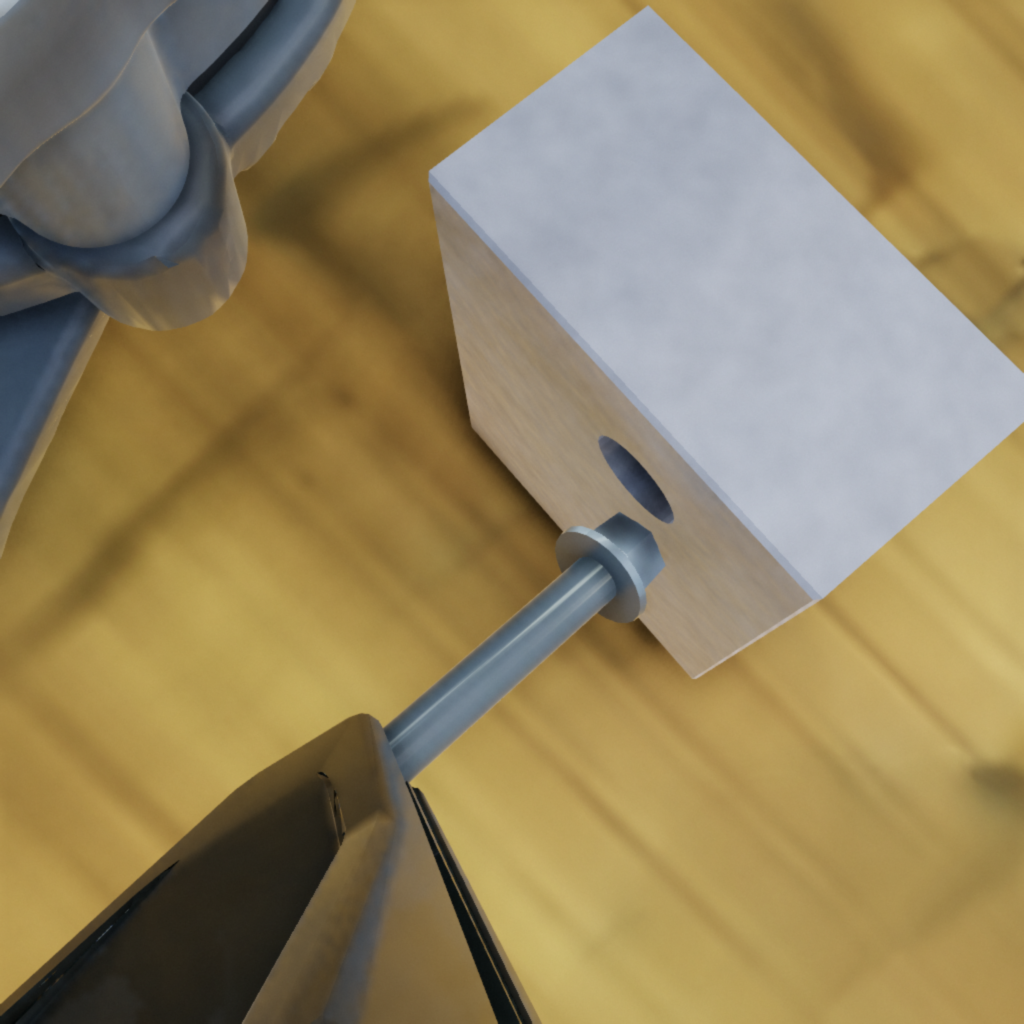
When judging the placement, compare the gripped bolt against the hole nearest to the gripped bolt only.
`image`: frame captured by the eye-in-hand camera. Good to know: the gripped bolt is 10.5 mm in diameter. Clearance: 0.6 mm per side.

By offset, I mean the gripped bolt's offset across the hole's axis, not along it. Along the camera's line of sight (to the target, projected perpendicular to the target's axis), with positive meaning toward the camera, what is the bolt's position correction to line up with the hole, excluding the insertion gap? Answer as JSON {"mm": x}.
{"mm": -8.8}
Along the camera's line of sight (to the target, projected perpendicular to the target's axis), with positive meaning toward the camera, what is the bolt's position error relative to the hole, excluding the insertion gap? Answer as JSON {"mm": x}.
{"mm": 8.8}
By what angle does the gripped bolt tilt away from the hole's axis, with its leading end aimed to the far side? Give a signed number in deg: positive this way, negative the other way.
20
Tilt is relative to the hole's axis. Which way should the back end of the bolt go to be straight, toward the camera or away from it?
Away from the camera, by 20°.
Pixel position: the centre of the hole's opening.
(635, 479)
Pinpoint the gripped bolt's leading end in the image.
(637, 541)
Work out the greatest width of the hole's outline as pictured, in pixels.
113 px
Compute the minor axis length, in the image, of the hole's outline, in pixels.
27 px
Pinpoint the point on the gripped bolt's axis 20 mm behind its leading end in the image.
(490, 671)
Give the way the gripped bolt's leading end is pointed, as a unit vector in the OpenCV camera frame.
[0.69, -0.55, 0.47]
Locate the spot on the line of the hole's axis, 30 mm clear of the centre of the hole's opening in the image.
(411, 666)
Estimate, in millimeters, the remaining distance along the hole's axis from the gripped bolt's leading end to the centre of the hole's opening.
5.9 mm
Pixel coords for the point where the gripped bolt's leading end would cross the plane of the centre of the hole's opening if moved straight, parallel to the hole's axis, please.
(683, 502)
